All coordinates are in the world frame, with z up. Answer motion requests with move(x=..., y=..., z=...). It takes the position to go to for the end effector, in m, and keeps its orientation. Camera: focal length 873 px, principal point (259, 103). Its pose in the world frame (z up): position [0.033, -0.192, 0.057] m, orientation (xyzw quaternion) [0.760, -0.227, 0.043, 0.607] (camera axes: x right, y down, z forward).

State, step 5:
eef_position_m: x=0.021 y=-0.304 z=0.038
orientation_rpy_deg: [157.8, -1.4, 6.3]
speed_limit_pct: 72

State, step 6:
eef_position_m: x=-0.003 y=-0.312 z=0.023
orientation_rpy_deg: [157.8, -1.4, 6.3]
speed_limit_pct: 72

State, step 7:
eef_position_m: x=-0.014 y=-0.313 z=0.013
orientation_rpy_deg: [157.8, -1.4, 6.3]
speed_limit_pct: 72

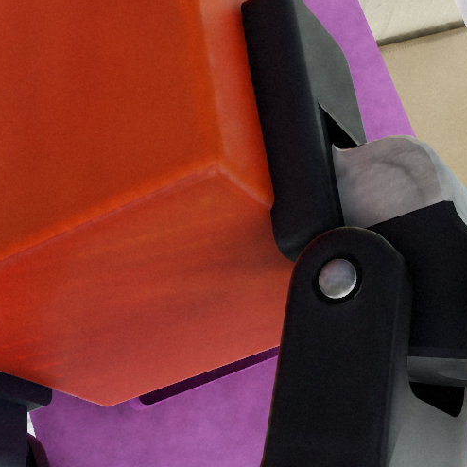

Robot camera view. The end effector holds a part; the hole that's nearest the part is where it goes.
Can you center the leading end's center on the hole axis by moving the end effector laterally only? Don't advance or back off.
move(x=-0.013, y=-0.314, z=0.011)

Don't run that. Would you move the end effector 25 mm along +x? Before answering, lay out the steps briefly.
Now at x=-0.014 y=-0.313 z=0.013
Move by x=0.025 y=0.000 z=0.000
x: -0.014 + 0.025 = 0.011
y: -0.313 + 0.000 = -0.313
z: 0.013 + 0.000 = 0.013
=> move(x=0.011, y=-0.313, z=0.013)

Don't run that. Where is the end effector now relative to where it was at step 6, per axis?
x=-0.011 y=-0.001 z=-0.010
